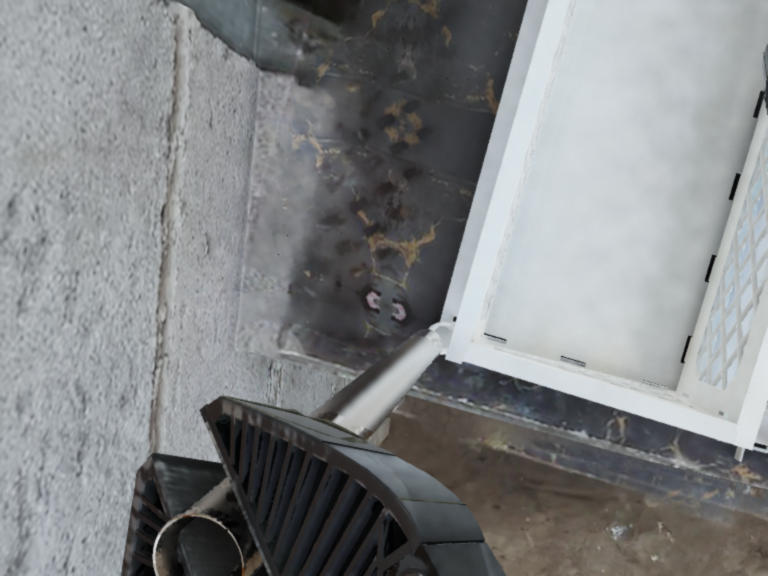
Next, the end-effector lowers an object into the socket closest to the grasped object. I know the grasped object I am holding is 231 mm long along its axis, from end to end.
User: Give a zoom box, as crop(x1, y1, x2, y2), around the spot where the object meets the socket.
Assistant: crop(400, 290, 500, 390)
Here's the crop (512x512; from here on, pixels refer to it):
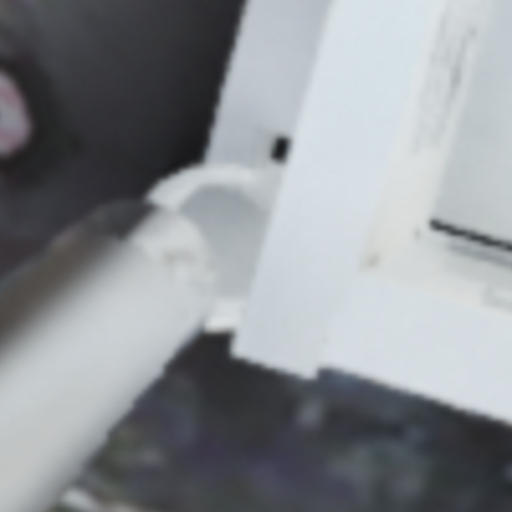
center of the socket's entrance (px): (211, 248)
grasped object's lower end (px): (135, 281)
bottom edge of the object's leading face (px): (136, 363)
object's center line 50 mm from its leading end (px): (41, 371)
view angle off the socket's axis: 6 deg
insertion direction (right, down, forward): [0.18, 0.02, 0.98]
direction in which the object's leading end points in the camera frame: [0.21, -0.06, 0.98]

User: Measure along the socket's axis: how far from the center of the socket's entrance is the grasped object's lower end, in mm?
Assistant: Unclear when looking along the axis: roughly 79 to 123 mm. A side view would settle it.
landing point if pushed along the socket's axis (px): (233, 233)

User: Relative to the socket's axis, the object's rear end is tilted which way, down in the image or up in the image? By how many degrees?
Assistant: down, 5 deg

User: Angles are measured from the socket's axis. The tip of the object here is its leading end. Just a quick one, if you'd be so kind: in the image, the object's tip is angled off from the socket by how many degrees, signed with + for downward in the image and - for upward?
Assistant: -5°

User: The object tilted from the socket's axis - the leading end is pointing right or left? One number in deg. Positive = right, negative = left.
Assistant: 2

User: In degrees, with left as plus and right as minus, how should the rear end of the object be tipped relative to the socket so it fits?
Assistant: -2°

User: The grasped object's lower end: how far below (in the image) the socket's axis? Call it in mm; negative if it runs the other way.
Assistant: -2.0
